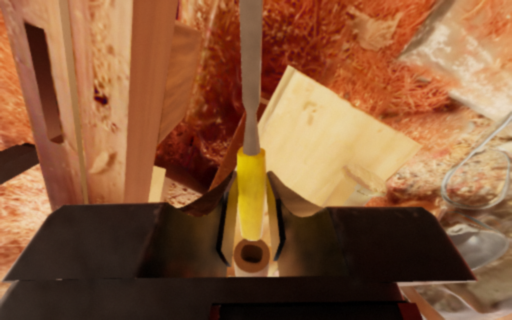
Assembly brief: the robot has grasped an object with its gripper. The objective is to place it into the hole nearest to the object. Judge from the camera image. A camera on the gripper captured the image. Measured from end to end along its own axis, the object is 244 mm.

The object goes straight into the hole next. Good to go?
No. Swing the object's rear end 4 deg away from the viewer, pivoting on its leading end. Move the object 2 mm toward the viewer. Then push it straight in.
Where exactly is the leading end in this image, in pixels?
(251, 235)
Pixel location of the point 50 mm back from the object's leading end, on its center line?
(251, 206)
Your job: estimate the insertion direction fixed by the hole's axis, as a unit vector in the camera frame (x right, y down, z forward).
[-0.02, 0.84, 0.54]
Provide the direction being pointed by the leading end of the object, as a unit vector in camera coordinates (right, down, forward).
[-0.01, 0.80, 0.61]
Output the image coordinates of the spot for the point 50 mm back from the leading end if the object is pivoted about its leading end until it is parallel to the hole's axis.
(251, 203)
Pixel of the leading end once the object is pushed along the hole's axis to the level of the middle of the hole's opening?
(251, 251)
